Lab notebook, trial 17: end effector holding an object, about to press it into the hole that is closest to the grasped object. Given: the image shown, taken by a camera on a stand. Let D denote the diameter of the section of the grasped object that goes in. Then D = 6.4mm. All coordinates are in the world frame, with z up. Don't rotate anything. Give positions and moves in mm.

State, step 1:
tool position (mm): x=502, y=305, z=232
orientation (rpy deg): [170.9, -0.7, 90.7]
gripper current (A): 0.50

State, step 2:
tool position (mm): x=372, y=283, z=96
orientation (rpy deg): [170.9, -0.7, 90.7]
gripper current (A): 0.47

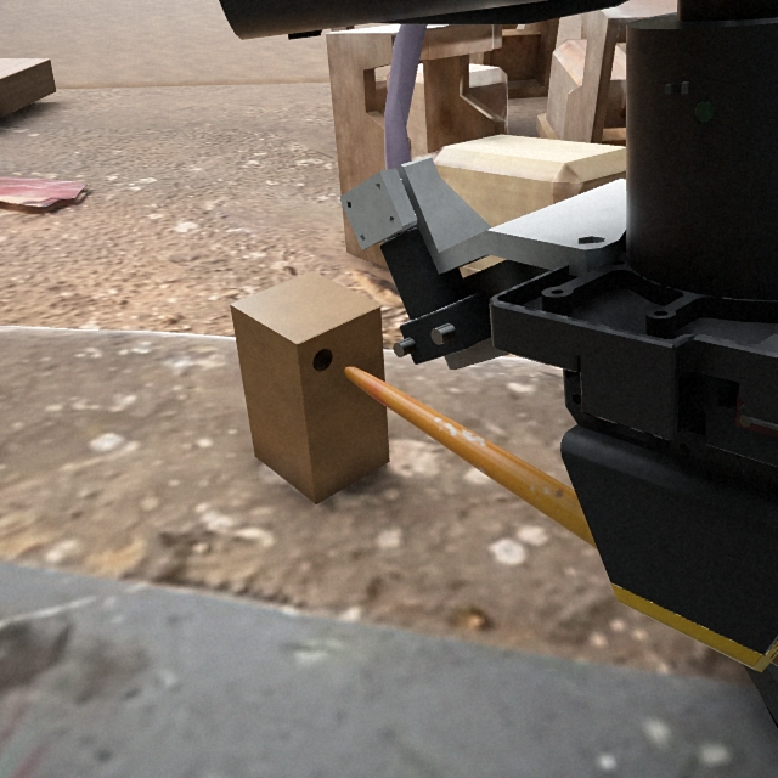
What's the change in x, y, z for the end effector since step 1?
x=-130, y=-22, z=-136

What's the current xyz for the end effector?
x=372, y=283, z=96

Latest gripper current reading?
0.47 A
